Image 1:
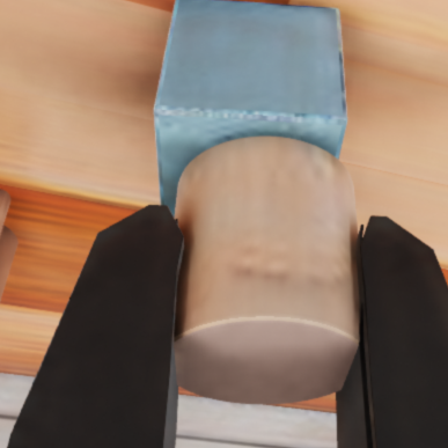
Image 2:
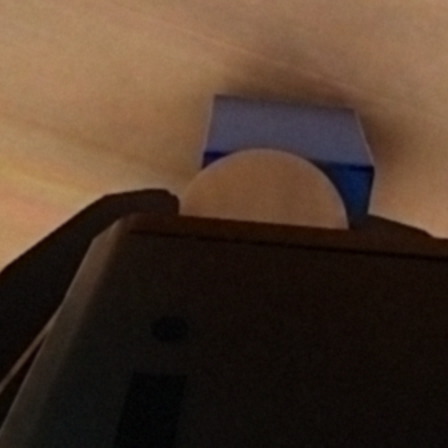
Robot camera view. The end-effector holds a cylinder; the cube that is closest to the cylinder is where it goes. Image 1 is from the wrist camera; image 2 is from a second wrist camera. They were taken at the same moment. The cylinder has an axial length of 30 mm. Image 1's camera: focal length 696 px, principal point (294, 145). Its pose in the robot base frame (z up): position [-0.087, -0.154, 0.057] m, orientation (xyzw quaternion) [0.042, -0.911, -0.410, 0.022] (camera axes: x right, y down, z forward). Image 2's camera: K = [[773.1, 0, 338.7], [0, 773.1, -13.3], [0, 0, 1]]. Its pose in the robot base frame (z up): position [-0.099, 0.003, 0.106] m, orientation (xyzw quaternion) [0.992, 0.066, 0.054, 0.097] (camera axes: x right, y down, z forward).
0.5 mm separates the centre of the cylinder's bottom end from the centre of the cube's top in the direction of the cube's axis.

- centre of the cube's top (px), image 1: (246, 179)
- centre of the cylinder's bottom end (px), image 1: (266, 191)
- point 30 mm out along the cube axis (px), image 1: (237, 351)
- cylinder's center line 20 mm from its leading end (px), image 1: (265, 299)
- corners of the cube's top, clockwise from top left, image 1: (150, 108), (349, 120), (323, 236), (160, 227)
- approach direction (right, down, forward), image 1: [-0.01, -0.75, 0.66]
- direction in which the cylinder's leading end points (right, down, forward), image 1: [-0.02, -0.76, 0.65]
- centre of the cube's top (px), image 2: (278, 242)
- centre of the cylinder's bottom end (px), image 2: (260, 229)
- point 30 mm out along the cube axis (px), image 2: (282, 361)
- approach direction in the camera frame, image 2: [-0.09, -0.20, 0.98]
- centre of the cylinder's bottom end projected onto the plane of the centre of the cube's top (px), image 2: (260, 227)
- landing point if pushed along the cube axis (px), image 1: (266, 189)
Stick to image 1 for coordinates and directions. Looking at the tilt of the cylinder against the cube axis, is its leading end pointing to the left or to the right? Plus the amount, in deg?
1 degree left
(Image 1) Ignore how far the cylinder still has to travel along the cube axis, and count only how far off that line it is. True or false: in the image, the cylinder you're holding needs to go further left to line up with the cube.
True
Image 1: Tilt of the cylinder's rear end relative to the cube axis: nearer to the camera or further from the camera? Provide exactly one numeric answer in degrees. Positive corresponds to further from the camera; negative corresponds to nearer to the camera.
1
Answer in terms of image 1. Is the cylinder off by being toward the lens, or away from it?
Away from the lens, 2 mm.
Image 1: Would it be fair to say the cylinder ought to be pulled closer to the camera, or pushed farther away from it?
pulled
